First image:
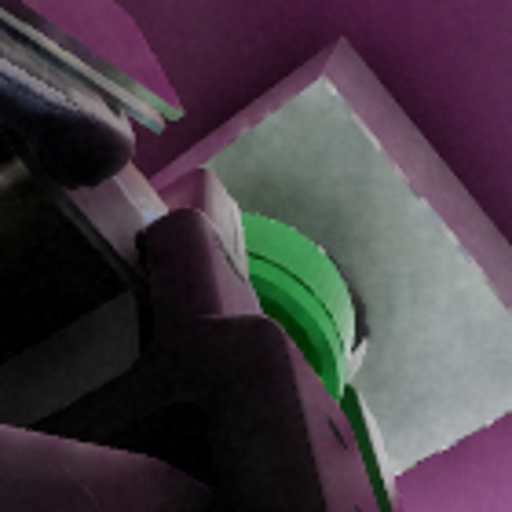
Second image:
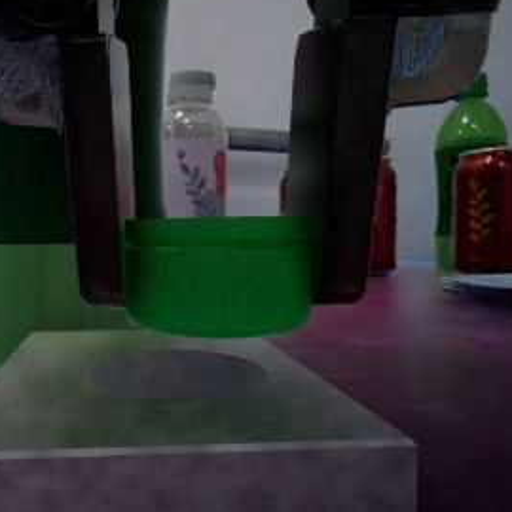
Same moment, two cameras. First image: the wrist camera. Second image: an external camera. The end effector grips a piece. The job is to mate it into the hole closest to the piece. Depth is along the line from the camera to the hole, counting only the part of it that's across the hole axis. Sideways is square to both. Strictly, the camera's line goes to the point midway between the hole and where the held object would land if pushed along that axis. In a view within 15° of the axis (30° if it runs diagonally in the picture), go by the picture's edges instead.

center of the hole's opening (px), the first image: (258, 323)
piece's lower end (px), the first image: (242, 309)
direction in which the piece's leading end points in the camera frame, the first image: [0.24, -0.26, 0.93]
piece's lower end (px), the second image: (214, 321)
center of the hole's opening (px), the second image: (177, 370)
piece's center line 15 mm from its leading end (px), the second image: (214, 227)
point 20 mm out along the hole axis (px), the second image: (176, 252)
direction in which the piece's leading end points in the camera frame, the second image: [0.02, 1.00, 0.04]
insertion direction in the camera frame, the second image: [0.01, 1.00, 0.02]
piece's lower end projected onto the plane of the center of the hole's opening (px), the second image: (215, 377)
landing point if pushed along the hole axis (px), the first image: (258, 277)
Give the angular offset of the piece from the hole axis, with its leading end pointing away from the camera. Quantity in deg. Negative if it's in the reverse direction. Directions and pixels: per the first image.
1
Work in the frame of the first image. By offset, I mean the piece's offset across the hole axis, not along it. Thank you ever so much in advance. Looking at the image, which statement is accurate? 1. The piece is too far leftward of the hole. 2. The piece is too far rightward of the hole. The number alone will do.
1
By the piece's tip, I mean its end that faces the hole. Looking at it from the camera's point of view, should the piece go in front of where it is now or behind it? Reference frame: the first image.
behind
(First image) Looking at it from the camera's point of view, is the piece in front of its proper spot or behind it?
front
